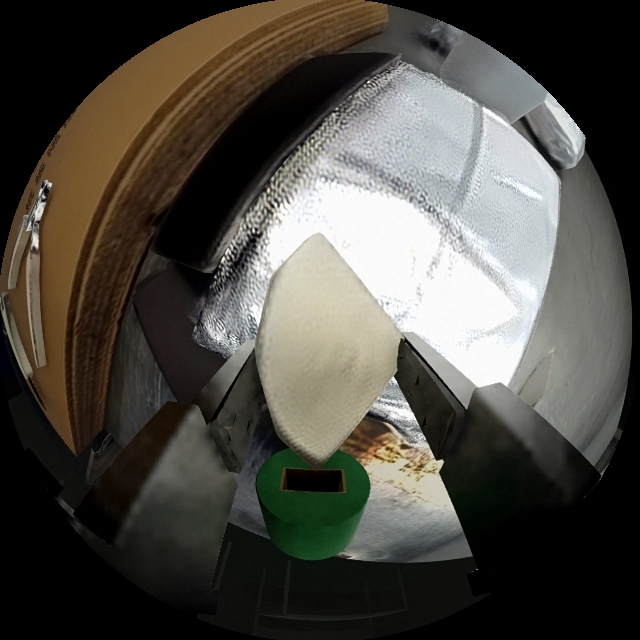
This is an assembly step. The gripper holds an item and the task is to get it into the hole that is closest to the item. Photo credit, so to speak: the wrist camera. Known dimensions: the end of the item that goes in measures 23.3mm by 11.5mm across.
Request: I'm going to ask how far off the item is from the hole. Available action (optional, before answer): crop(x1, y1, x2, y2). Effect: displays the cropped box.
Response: crop(170, 250, 550, 630)
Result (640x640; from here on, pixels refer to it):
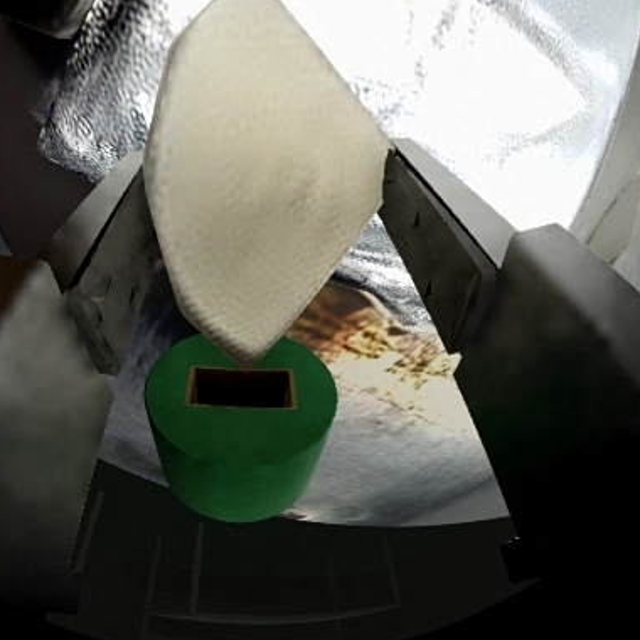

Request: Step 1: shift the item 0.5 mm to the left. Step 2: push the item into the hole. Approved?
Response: No. That move goes the wrong way. Turn the item 18 deg clockwise, as seen from its back end. Move the item 0.5 mm to the right. Then push it straight in.

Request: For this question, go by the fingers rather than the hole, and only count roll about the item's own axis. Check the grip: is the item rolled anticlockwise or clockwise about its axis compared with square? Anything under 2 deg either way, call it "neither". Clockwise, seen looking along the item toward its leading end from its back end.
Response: anticlockwise

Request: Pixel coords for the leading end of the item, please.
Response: [240, 354]

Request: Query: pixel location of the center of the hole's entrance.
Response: [241, 388]

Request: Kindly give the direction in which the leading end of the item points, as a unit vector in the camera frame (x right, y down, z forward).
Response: [-0.04, 0.98, 0.18]

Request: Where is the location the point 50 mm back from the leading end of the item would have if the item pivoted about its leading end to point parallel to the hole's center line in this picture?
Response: [248, 140]

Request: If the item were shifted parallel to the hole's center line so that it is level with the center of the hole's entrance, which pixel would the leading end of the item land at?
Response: [239, 388]

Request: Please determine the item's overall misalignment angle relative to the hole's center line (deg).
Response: 0 deg
